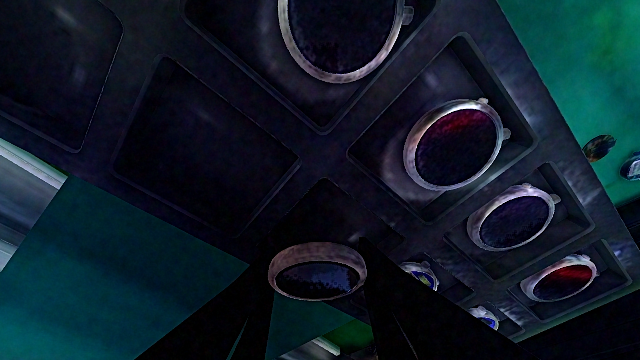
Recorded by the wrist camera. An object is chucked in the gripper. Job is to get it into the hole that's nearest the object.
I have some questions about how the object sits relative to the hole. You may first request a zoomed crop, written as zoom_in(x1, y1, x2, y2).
zoom_in(190, 40, 510, 360)
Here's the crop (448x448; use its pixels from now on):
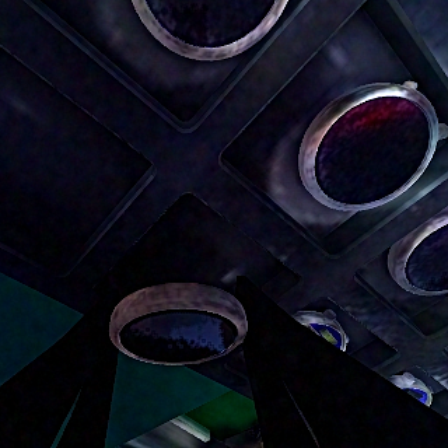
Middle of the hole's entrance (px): (197,287)
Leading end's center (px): (178,315)
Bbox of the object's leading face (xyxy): [113, 278, 242, 343]
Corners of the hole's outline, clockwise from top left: (186,188), (306,281), (204,356), (87,293)
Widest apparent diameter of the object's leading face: 129 px
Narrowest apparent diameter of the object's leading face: 65 px
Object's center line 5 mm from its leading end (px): (178,330)
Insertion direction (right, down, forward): [-0.03, -0.45, 0.89]
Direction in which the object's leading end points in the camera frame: [-0.04, -0.64, 0.77]
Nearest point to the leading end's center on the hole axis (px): (201,323)
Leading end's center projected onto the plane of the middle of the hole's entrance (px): (177,279)
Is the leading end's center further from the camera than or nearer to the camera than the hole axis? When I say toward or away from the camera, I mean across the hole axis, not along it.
Nearer
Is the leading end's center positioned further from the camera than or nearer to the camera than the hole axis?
Nearer
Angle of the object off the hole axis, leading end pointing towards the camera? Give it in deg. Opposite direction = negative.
13
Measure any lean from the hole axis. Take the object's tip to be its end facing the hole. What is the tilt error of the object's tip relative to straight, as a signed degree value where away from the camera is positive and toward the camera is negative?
-13°
